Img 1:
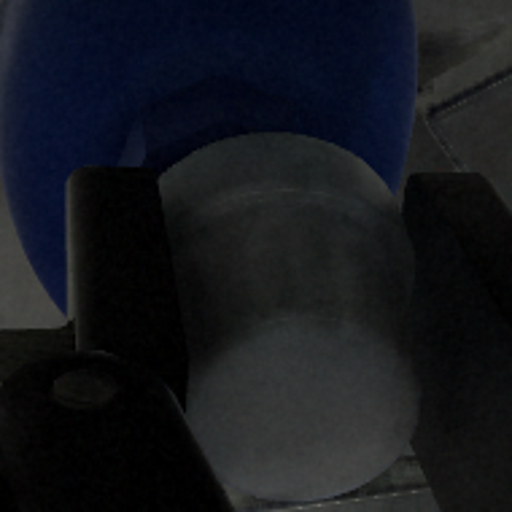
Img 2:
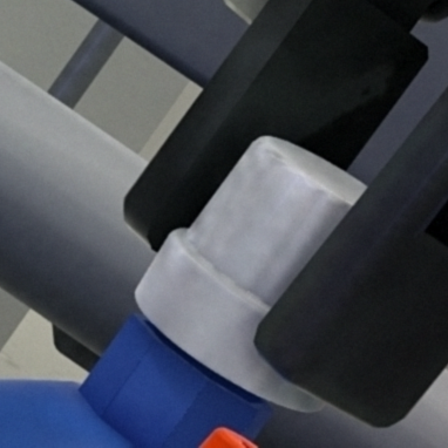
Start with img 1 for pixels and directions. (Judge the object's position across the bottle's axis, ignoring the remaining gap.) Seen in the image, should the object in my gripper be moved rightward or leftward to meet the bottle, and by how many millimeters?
Leftward, 2.7 mm
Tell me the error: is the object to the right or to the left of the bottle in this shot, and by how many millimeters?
To the right, 2.7 millimeters
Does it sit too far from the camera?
Yes.
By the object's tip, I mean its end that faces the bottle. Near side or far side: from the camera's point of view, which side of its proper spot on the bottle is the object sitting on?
Far side
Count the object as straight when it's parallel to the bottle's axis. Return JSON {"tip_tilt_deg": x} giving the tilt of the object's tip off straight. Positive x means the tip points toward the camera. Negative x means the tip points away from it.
{"tip_tilt_deg": 8}
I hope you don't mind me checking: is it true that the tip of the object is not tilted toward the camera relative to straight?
No
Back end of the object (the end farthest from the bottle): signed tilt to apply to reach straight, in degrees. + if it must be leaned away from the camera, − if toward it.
-8°
